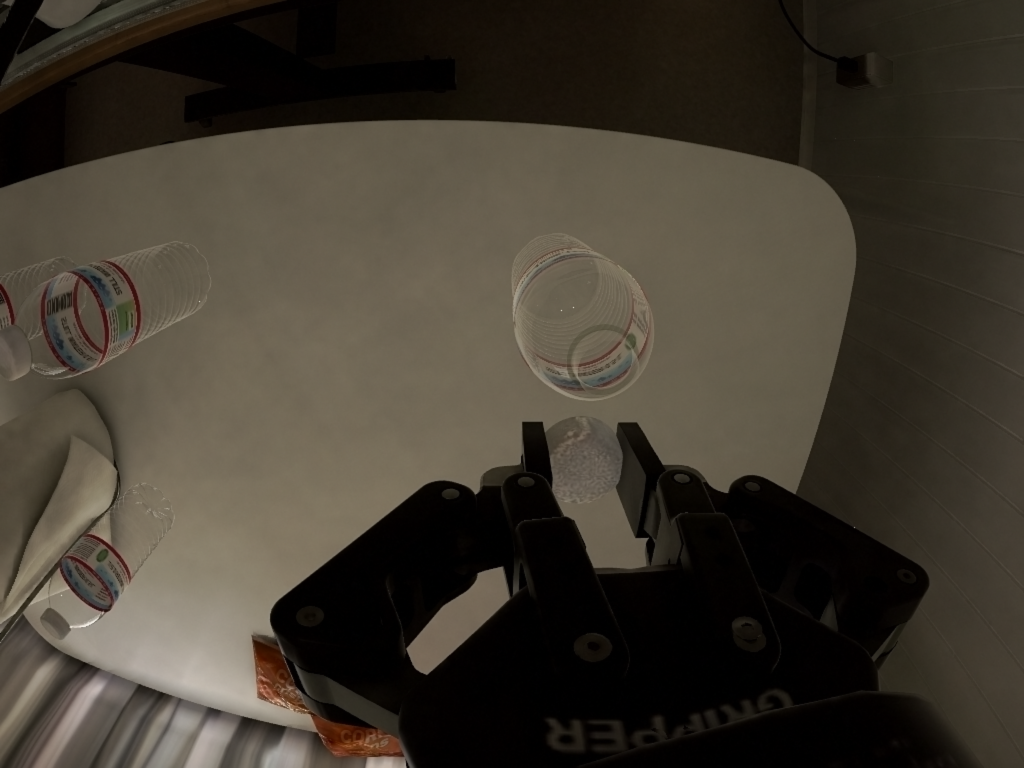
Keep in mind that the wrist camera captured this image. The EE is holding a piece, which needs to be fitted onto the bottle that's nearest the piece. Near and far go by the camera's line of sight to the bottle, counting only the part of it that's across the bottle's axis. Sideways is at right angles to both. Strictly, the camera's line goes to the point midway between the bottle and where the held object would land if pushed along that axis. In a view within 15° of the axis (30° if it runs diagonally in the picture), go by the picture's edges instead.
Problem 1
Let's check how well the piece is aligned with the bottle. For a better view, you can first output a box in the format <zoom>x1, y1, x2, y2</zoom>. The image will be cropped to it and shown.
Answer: <zoom>440, 260, 740, 560</zoom>
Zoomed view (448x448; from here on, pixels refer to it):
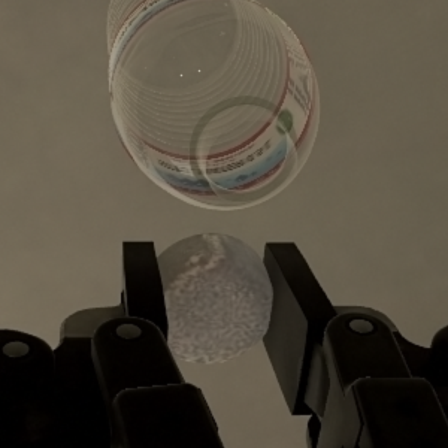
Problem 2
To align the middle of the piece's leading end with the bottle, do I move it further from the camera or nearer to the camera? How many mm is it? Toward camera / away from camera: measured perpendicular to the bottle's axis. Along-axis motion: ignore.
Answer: Nearer, 16.6 mm
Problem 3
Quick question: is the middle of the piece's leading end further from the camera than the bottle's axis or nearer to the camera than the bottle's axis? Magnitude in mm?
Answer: Further, 16.6 mm
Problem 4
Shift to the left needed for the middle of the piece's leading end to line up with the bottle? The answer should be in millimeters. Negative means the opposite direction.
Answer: -20.3
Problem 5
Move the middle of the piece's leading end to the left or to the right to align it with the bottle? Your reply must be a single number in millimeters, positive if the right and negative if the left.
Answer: 20.3
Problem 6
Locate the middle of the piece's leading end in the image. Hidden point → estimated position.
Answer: (205, 287)
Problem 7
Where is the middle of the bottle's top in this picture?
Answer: (252, 165)
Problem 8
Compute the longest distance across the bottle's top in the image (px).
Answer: 94 px
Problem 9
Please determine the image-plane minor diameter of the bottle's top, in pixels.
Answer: 85 px
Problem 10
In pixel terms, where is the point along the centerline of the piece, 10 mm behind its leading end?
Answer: (212, 311)
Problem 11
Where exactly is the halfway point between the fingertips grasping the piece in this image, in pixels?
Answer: (205, 280)
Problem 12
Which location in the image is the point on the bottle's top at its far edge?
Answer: (266, 205)
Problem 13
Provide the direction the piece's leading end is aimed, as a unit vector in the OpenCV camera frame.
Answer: [-0.02, -0.39, 0.92]
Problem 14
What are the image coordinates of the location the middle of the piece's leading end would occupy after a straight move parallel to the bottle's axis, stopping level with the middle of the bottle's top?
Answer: (196, 253)
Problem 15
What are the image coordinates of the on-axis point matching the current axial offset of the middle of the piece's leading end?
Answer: (267, 192)
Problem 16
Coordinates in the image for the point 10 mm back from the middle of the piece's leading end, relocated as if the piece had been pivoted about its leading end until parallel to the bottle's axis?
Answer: (212, 311)
